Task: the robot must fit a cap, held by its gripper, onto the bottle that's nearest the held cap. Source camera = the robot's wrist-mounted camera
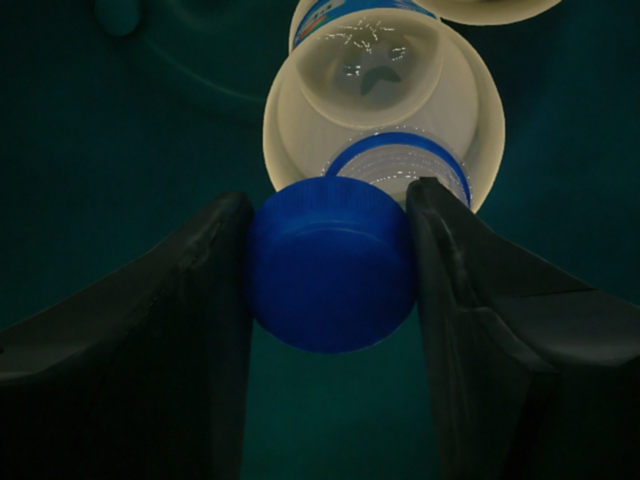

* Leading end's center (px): (330, 249)
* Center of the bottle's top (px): (399, 234)
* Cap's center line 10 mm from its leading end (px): (331, 282)
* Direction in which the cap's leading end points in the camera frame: [0.00, -0.55, 0.84]
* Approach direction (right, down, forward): [0.02, -0.42, 0.91]
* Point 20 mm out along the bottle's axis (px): (408, 285)
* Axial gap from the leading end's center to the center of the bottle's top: 0.4 cm
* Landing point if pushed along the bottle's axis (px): (330, 240)
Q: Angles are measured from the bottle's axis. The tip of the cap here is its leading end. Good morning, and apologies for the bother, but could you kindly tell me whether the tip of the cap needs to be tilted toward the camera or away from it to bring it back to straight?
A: Away
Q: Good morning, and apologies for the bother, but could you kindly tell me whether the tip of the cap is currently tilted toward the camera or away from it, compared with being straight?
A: Toward
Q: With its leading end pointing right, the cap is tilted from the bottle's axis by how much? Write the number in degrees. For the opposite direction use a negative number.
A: -1
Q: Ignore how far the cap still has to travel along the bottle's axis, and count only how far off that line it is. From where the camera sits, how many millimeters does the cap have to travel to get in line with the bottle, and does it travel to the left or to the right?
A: 13 mm, to the right
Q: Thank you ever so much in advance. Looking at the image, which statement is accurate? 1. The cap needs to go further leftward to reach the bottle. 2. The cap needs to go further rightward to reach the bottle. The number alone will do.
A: 2
